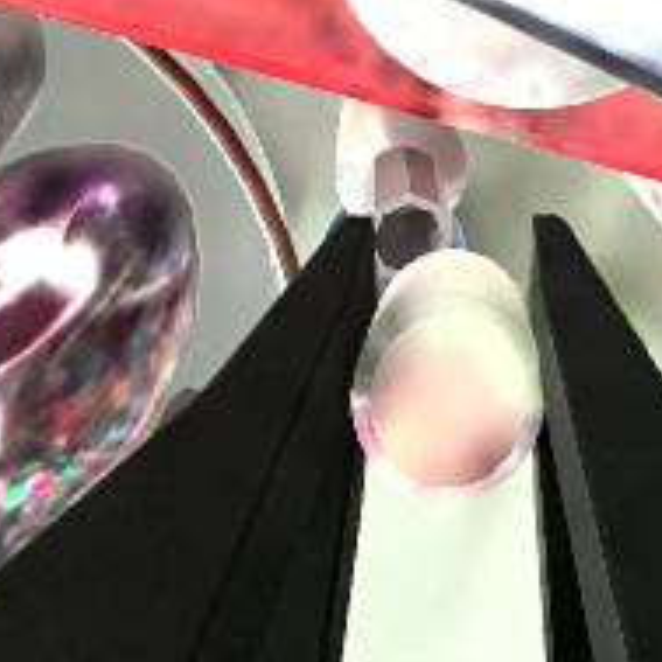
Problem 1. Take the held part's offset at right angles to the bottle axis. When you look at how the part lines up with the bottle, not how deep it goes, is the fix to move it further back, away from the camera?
Yes
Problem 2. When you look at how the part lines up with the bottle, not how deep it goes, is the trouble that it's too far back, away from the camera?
No
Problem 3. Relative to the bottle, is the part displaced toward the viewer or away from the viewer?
Toward the viewer
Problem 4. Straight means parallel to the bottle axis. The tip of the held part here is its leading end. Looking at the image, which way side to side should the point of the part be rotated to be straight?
Left
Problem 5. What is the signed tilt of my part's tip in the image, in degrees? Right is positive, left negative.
3°
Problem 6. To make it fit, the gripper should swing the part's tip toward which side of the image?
Left
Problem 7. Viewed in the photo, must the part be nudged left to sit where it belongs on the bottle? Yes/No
Yes
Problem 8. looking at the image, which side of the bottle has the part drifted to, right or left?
right
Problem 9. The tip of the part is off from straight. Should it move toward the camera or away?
toward
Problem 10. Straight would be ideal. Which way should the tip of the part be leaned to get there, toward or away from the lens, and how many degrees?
Toward the lens, 14°
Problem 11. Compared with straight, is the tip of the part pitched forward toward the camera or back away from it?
The tip is pitched back away from the camera.
